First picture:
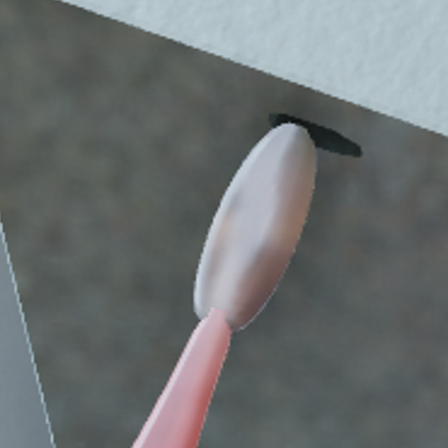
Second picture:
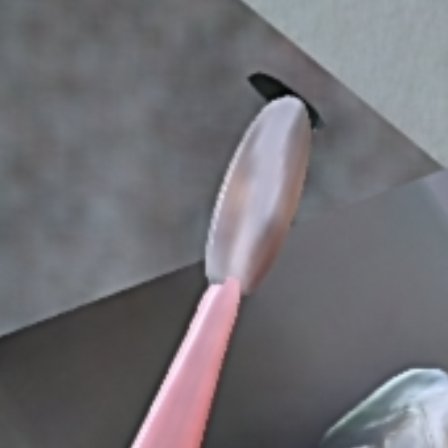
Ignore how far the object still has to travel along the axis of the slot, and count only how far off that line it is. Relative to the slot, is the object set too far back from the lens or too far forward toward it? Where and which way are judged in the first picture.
Too far forward toward the lens, 1.6 mm.

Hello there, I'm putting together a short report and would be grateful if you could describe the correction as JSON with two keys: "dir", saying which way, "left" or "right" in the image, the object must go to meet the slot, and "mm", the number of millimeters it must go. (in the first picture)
{"dir": "right", "mm": 1.4}

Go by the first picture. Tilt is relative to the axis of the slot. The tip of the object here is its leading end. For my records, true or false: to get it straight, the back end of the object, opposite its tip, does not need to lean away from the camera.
True

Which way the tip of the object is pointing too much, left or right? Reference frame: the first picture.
It points too much to the left.

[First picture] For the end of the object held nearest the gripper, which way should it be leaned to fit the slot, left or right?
left
